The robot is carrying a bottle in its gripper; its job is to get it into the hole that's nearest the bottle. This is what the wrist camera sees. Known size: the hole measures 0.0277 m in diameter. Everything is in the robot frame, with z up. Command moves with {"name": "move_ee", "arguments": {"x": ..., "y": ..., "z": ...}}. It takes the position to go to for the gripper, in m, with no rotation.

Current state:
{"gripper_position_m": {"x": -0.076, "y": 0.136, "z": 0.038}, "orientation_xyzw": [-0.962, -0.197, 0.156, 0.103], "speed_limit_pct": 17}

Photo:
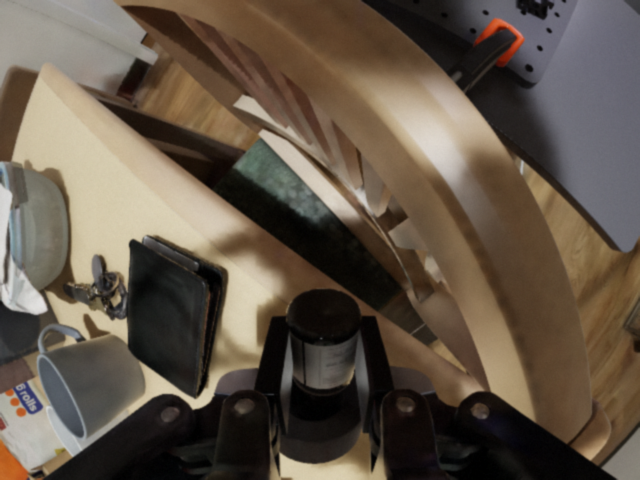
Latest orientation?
[-0.962, -0.197, 0.156, 0.103]
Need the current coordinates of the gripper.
{"x": -0.076, "y": 0.136, "z": 0.038}
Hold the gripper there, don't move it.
{"name": "move_ee", "arguments": {"x": -0.076, "y": 0.136, "z": 0.038}}
